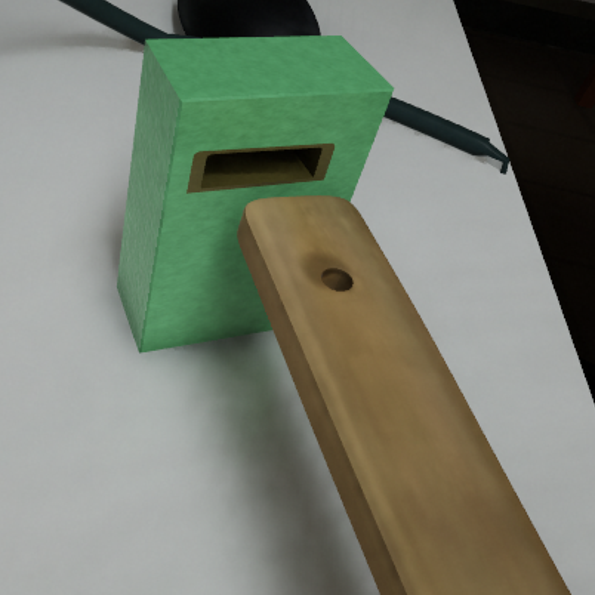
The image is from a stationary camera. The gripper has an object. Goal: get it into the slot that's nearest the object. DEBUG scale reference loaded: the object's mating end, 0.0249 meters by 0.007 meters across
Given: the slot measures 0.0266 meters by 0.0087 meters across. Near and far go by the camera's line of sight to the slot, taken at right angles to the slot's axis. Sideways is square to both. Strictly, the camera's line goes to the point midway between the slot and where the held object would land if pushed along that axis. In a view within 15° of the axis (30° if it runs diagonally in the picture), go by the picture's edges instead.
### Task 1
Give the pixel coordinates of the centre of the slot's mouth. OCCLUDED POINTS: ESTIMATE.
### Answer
x=262, y=166
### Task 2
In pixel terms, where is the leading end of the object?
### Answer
x=290, y=206
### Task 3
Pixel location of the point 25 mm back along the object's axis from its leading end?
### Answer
x=336, y=302
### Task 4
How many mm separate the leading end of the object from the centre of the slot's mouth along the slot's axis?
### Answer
9.0 mm
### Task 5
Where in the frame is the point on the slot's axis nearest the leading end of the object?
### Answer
x=280, y=193
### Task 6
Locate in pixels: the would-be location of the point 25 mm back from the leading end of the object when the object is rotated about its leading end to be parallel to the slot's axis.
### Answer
x=348, y=294
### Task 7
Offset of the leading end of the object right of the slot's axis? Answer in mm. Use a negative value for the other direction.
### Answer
0.3
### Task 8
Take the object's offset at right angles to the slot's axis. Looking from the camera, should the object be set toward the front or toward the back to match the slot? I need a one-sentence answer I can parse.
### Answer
It should be set toward the front.
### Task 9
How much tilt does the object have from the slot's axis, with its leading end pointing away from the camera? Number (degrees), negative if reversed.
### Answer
-1.0
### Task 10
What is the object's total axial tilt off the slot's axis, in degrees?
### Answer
5.9
